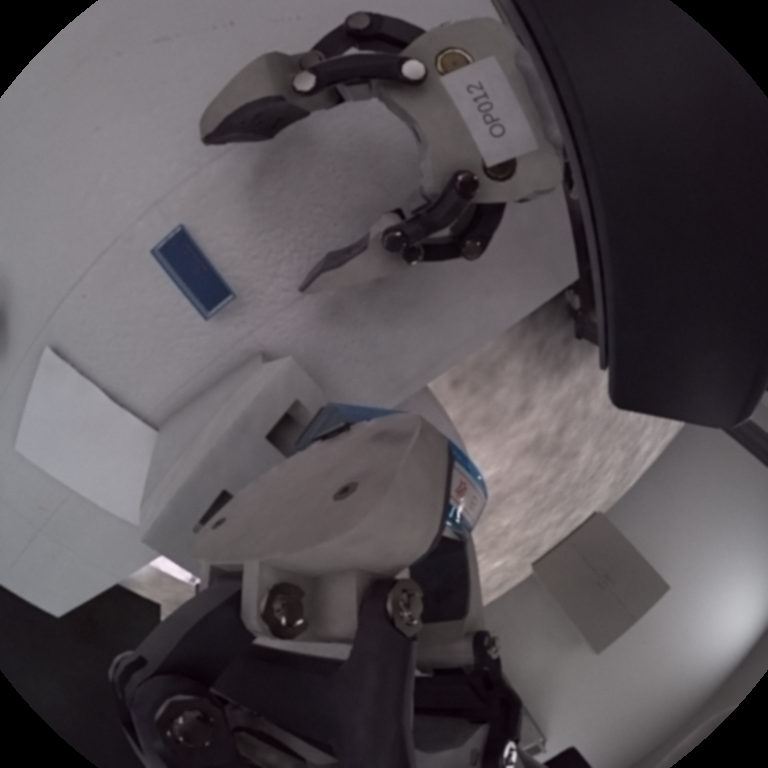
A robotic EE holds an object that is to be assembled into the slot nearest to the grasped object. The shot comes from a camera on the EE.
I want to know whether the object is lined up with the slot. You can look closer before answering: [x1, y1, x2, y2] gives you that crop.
[150, 200, 540, 590]
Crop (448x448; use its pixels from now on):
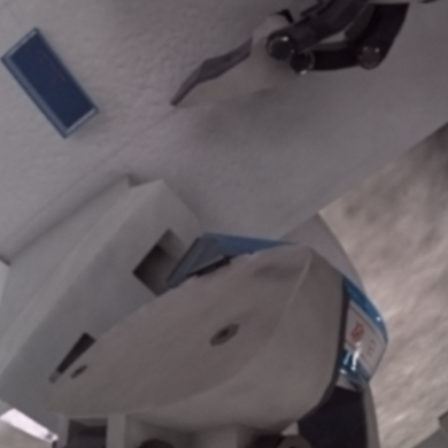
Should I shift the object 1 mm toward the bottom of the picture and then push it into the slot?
No. Swing the object's rear end 3.8° away from the viewer, pivoting on its leading end. Twist it 3.5° clockwise, as seen from its rear end. Then make that move, and push it straight in.
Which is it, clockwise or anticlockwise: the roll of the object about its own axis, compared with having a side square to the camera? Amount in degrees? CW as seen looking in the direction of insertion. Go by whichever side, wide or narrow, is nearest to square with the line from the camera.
20.4° clockwise
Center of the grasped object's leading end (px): (229, 299)
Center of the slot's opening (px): (193, 292)
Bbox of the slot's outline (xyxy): [131, 227, 246, 348]
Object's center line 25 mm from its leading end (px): (274, 312)
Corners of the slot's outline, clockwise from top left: (168, 227), (246, 306), (217, 348), (131, 272)
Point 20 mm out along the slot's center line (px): (222, 299)
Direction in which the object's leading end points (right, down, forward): [-0.60, 0.04, 0.80]
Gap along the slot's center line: 25 mm
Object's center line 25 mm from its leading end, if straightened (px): (279, 311)
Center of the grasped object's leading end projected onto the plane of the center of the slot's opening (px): (193, 290)
